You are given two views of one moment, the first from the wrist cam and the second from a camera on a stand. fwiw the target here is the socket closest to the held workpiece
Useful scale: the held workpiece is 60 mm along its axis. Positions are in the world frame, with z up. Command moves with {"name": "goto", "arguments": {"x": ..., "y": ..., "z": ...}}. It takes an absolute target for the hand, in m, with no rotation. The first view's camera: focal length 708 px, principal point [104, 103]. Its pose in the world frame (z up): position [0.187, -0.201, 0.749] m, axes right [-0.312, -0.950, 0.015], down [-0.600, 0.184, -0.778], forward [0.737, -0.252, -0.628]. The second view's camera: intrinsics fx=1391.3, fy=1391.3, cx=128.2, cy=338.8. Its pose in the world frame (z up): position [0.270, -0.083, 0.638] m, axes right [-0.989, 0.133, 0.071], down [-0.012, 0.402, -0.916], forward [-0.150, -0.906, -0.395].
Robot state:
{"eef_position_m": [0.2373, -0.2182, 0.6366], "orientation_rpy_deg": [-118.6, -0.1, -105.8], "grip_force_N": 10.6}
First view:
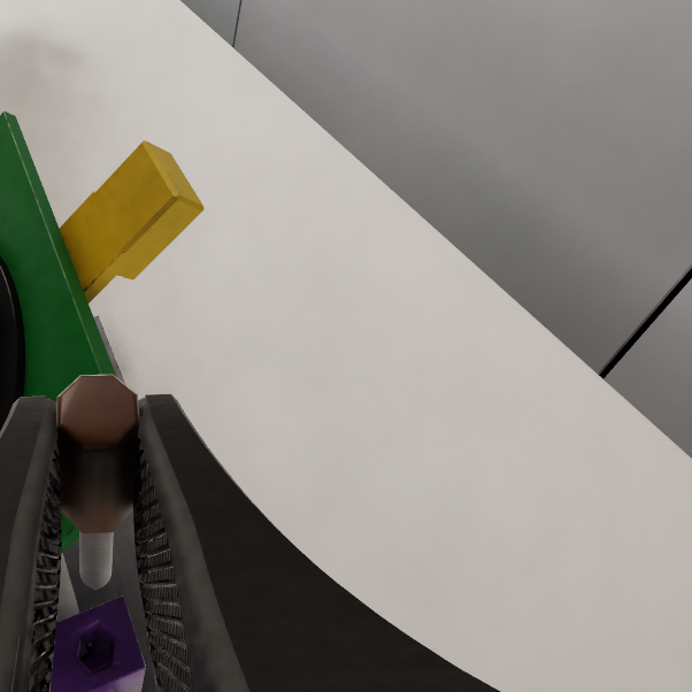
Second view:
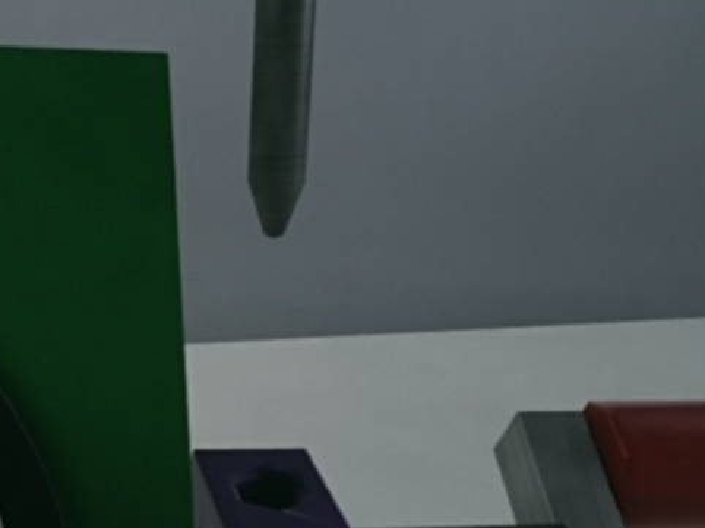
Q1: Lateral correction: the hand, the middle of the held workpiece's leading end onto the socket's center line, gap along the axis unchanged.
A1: {"name": "goto", "arguments": {"x": 0.2347, "y": -0.2171, "z": 0.6366}}
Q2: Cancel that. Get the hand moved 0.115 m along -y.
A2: {"name": "goto", "arguments": {"x": 0.2373, "y": -0.3332, "z": 0.6366}}
